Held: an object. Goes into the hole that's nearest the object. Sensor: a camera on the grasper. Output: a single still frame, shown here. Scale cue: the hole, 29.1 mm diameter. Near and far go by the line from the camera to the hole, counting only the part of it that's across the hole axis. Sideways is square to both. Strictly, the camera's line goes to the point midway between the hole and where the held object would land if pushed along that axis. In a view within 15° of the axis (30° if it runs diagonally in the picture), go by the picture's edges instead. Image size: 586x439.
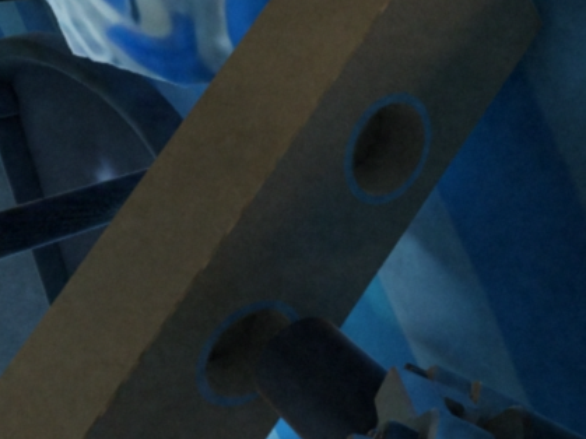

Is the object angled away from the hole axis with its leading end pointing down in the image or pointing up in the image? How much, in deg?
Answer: Up, 2 degrees
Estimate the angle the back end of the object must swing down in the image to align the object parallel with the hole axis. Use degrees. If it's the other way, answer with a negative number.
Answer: -2
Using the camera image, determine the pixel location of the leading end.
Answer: [298, 360]
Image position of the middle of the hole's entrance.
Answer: [251, 353]
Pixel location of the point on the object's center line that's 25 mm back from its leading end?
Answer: [352, 411]
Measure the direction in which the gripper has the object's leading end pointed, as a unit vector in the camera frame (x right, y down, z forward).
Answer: [-0.67, -0.41, 0.62]
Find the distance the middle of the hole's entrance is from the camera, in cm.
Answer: 20.9 cm
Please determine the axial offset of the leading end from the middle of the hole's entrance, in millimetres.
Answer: 18 mm
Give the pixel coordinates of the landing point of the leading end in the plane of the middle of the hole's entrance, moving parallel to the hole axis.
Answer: [260, 328]
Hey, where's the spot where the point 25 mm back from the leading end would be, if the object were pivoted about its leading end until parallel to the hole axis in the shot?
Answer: [357, 410]
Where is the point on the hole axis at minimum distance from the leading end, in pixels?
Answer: [288, 387]
